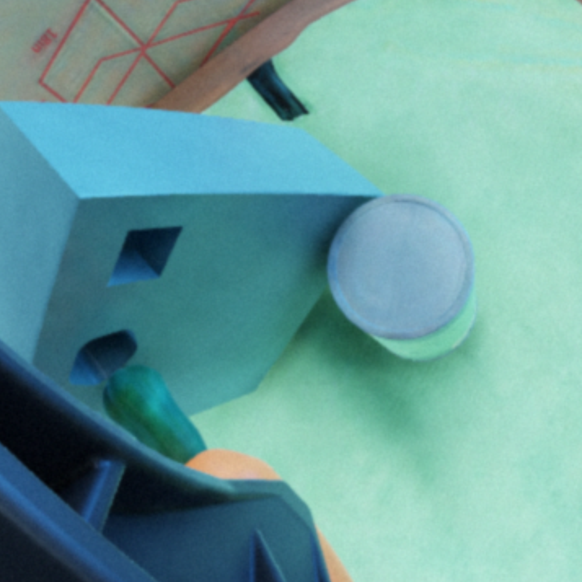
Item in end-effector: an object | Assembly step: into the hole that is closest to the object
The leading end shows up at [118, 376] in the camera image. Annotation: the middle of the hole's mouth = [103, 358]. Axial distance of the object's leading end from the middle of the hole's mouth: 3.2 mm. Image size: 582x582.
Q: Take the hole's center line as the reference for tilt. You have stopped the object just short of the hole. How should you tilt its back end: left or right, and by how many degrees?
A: Left, 3°
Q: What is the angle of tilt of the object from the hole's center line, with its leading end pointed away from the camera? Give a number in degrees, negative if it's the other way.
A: -6
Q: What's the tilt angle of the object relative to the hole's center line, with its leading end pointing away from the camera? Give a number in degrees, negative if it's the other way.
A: -6
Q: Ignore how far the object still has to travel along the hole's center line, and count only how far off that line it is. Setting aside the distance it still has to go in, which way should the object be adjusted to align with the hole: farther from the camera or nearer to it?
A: Nearer
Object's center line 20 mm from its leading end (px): [165, 433]
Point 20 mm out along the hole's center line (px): [146, 417]
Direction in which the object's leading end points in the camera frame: [-0.63, -0.72, 0.29]
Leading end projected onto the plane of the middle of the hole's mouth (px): [112, 367]
